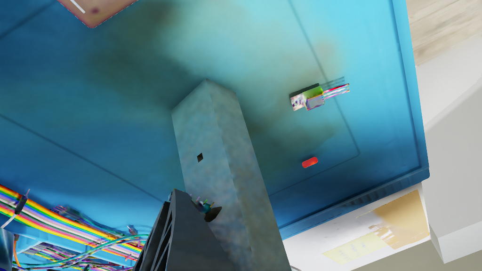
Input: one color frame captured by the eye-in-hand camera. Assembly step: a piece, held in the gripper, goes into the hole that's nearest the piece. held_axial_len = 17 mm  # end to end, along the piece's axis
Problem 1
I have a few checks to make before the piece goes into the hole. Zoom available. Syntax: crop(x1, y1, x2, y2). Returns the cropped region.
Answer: crop(150, 170, 250, 270)
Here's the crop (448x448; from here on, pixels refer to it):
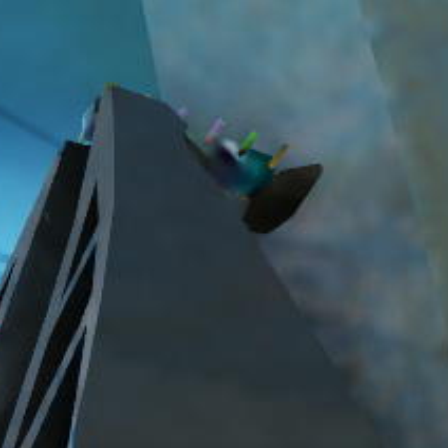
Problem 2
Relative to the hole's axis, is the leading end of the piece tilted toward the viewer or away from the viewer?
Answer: Toward
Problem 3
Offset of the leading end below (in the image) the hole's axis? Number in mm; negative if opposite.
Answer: -1.5
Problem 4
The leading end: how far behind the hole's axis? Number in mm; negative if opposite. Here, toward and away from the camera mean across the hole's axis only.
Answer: 0.6
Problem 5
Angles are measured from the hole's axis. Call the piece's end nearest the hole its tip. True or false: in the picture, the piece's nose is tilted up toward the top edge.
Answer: False
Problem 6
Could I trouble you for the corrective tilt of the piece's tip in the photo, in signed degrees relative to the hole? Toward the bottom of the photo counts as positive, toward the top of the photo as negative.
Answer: -8°
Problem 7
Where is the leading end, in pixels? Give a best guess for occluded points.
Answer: [274, 177]
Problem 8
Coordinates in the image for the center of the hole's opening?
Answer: [281, 197]
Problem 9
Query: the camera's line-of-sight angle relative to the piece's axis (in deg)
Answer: 63 degrees
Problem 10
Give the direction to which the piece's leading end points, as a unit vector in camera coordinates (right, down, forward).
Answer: [0.80, 0.39, 0.46]
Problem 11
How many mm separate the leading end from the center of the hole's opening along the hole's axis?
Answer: 0.6 mm
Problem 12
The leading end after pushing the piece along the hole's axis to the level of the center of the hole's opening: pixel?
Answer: [280, 178]
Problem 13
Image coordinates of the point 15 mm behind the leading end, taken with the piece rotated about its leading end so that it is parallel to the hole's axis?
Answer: [129, 148]
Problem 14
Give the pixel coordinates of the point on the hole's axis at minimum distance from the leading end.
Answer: [275, 196]
